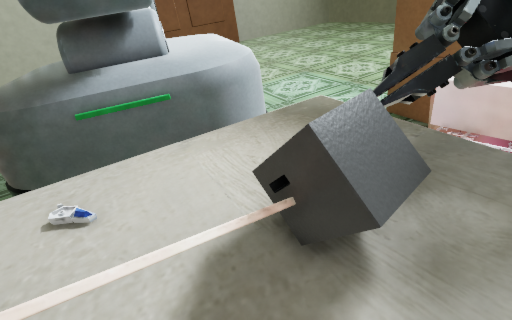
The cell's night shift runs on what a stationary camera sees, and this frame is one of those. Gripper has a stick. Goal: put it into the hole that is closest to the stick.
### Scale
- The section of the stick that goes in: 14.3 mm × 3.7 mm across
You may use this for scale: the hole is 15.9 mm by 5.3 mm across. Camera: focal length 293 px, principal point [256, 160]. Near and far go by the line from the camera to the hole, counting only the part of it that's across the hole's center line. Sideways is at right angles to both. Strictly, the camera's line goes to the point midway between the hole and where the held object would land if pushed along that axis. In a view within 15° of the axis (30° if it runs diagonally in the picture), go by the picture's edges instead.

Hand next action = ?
Swing the stick's rear end 11.5° toward the bottom of the picture and 7.4° to the far side, pivoting on its leading end. Move the stick 9.9 mm toward the top of the picture and 1.4 mm to the far side. Then guide it straight in.
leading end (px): [290, 202]
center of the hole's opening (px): [279, 184]
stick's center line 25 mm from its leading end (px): [248, 219]
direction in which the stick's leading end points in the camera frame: [0.78, -0.20, 0.60]
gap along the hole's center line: 1.7 mm
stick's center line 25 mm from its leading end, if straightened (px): [251, 232]
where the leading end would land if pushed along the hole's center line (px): [293, 200]
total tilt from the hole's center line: 13.7°
